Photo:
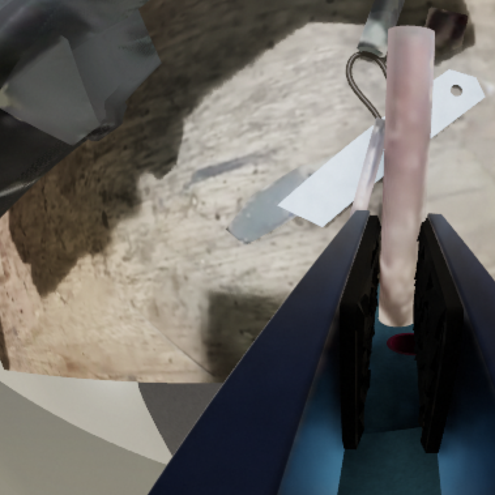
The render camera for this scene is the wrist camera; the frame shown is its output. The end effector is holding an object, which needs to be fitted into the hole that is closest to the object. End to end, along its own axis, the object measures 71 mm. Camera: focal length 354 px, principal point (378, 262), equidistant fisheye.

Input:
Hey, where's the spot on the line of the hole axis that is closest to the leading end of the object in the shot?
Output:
(414, 324)

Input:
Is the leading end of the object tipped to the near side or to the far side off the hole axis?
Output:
Far side

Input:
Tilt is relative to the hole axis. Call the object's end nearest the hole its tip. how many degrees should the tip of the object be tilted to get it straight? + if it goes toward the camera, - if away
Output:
+8°

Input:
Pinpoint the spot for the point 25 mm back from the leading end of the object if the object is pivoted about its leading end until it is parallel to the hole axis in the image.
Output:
(404, 224)

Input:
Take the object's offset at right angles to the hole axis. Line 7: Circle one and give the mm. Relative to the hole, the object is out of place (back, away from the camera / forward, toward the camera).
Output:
Back, away from the camera, 3 mm

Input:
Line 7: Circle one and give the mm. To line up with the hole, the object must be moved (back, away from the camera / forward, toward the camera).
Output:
Forward, toward the camera, 3 mm

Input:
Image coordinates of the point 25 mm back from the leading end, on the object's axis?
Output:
(403, 227)

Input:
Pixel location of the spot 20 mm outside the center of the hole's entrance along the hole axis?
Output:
(419, 270)

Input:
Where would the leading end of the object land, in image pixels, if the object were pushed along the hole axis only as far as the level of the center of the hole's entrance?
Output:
(396, 336)

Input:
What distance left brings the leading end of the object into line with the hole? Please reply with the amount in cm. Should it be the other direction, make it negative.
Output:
-0.4

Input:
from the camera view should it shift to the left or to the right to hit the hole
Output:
to the right

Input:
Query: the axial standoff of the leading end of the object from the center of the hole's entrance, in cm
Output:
0.6

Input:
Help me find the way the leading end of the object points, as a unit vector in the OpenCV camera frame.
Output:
[-0.03, 0.92, 0.39]

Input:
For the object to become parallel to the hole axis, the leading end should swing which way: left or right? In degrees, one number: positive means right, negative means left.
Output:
0

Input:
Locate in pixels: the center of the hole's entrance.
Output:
(412, 343)
